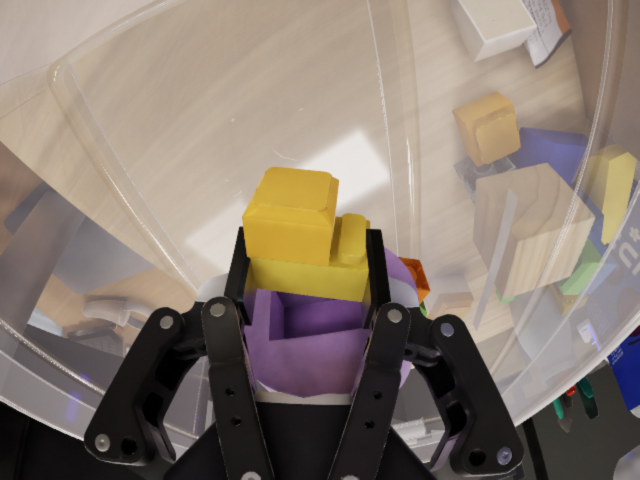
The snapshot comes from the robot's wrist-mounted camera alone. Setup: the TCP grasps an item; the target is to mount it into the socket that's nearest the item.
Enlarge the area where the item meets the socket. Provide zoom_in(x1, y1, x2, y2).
zoom_in(230, 180, 450, 400)
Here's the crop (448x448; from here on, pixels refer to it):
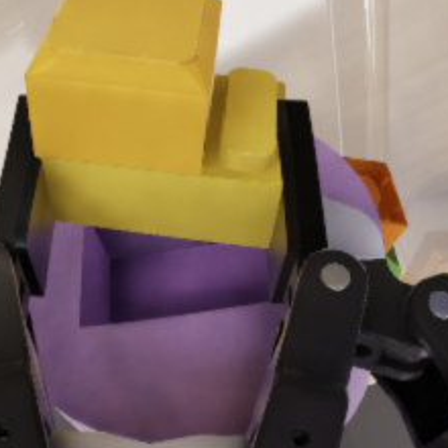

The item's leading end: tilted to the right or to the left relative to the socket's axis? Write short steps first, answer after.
Leading end at (165, 180)
30 mm back along its center line: (171, 73)
If it were straight, that would be at (132, 81)
The difference has a component of 40.2 px to the right
At about 5.21 px/mm, that's 40.2 / 5.21 = 7.7 mm
Its rear end leans asin(7.7 / 30) = 15° that way, so its leading end points to the left
Answer: Left

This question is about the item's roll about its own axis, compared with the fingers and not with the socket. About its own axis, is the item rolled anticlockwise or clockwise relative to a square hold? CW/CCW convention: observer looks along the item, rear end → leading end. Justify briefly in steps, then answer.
Across its leading end, its midline runs from (61, 166) to (272, 193)
Square in the fingers, that would run from (59, 175) to (272, 184)
So it's rolled about 6° clockwise
Answer: Clockwise

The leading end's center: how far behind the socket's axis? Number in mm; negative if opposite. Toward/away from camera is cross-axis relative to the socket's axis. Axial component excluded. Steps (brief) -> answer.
Leading end at (165, 180), socket at (183, 251)
Gap along the axis ≈ 18.5 mm
Pushed straight in, it lands at (182, 227)
Its miss has a component of 22.1 px away from the viewer
Scale that way ≈ 3.34 px/mm
Offset = 22.1 / 3.34 = 6.6 mm
Answer: 6.6

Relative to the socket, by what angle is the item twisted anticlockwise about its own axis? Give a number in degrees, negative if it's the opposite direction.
-10

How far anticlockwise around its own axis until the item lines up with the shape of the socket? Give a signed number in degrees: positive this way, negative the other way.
10

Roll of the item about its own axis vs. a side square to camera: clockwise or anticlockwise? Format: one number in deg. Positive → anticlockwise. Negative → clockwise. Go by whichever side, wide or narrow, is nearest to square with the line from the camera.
-5

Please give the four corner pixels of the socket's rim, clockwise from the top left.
(84, 210), (277, 178), (299, 296), (79, 327)

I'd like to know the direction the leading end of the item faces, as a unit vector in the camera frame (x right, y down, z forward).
[-0.06, 0.75, 0.66]

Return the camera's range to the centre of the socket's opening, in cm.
15.7 cm

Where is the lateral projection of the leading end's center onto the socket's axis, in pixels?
(166, 204)
